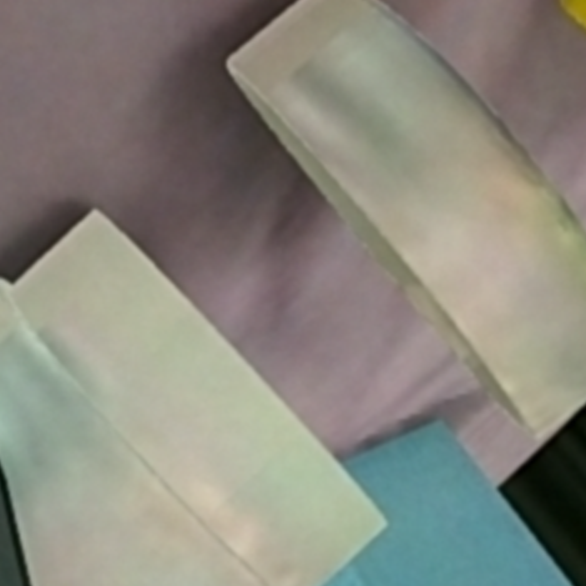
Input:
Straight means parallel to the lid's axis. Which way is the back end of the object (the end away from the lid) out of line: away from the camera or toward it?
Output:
Toward it
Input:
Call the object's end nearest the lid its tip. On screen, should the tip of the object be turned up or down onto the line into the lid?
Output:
down
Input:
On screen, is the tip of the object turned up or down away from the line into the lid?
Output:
up
